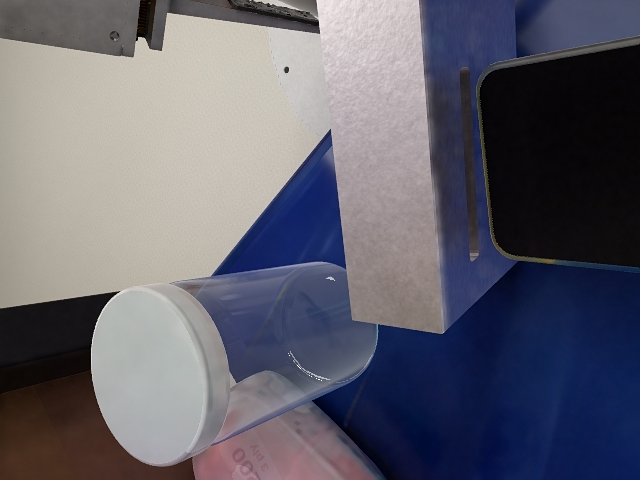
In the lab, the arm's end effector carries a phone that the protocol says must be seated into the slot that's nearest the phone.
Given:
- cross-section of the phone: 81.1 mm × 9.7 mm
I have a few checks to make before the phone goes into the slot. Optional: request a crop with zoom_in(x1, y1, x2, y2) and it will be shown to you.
zoom_in(290, 0, 640, 350)
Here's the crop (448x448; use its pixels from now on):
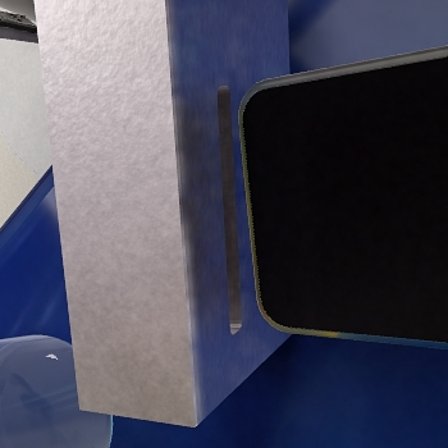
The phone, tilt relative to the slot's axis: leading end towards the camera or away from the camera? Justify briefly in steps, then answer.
If it were straight, the phone would be seen about 70° from end-on
It's seen about 56° from end-on
Its back end leans 70 - 56 = 14° towards the camera, so its leading end points away from the camera
Answer: away
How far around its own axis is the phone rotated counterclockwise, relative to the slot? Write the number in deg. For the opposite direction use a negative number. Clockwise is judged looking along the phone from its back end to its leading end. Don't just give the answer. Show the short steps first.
Across its leading end, its midline runs from (242, 102) to (263, 311)
Matched to the slot, that would run from (242, 102) to (262, 312)
So it's rolled about 1° counterclockwise
Answer: +1
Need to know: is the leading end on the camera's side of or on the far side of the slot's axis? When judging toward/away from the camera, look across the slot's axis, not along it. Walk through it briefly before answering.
Leading end at (253, 210), slot at (230, 214)
Gap along the axis ≈ 7.1 mm
Pushed straight in, it lands at (232, 210)
Its miss has a component of 2.2 px away from the camera
Scale that way ≈ 1.13 px/mm
Offset = 2.2 / 1.13 = 1.9 mm
Answer: far side
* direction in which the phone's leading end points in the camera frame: [-0.64, -0.07, 0.76]
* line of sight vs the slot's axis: 69°
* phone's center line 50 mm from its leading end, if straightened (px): (421, 206)
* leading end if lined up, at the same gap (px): (250, 213)
